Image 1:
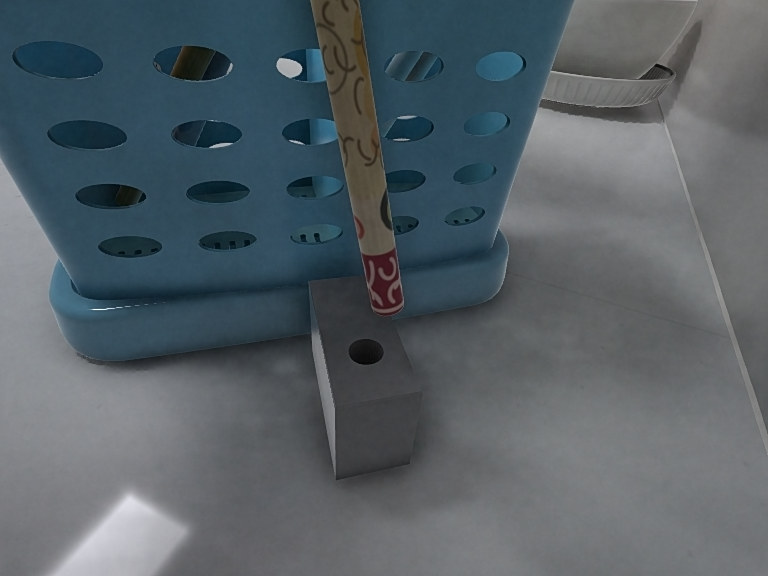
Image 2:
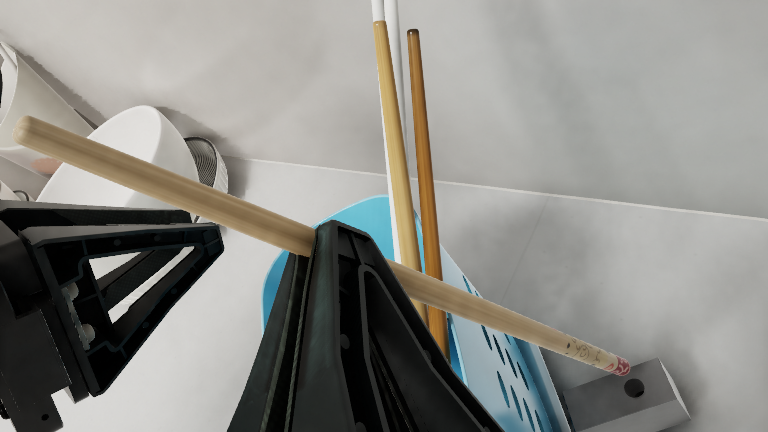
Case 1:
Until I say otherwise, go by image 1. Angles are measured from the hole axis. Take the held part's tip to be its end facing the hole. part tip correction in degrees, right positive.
-12
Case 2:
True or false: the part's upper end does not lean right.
true
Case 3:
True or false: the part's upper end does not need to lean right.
false
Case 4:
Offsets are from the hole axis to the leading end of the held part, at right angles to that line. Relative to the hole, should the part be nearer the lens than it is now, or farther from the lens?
Nearer
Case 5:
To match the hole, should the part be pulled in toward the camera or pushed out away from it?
Pulled in
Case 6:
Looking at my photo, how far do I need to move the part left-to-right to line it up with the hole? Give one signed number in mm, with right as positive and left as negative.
-4.5 mm
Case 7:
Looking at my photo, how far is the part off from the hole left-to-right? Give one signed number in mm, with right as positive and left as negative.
+4.5 mm
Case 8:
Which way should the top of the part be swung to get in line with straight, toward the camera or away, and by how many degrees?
Toward the camera, 5°
